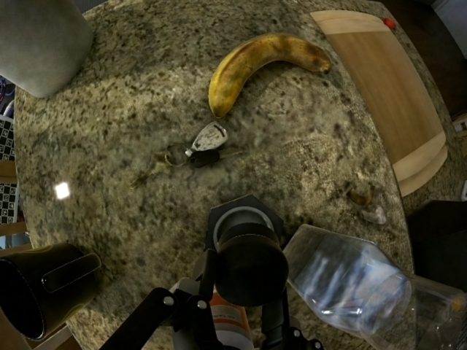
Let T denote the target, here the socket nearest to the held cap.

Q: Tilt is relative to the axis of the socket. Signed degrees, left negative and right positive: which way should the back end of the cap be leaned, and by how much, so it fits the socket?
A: +5°
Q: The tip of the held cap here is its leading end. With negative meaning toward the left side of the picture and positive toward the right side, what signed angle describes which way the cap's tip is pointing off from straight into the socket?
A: +5°
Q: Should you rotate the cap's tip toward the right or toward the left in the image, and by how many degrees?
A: Toward the left, 5°
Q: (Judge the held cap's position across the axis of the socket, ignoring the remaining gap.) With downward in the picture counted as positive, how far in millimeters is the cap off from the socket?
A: +3.9 mm
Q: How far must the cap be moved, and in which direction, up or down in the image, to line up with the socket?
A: 3.9 mm up
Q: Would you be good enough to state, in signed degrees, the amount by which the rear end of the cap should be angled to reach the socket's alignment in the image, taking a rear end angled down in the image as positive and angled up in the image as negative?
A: -26°
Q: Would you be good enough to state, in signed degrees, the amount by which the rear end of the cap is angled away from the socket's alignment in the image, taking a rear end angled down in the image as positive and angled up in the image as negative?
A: +26°
